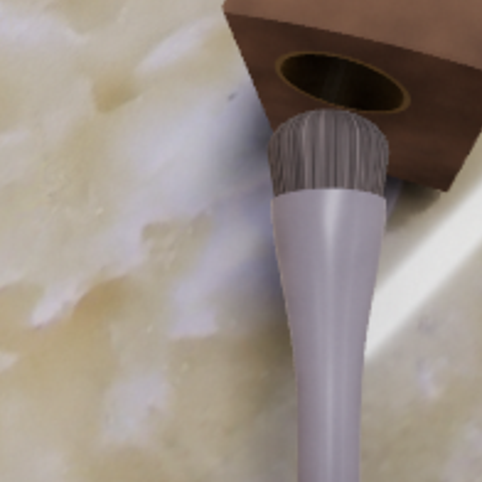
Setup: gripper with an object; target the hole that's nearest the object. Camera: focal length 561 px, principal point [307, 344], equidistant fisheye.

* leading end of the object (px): [327, 114]
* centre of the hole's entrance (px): [341, 84]
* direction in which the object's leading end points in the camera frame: [0.00, -1.00, 0.00]
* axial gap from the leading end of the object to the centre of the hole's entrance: 6.2 mm
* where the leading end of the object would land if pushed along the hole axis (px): [339, 77]
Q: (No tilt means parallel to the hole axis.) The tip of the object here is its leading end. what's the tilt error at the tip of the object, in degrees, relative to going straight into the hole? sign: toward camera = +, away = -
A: -2°
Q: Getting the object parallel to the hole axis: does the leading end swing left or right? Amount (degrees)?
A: 16 degrees right
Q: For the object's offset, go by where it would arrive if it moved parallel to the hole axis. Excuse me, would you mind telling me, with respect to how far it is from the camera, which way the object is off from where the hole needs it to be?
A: Too near the camera
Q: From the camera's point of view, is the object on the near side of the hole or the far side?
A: The near side.
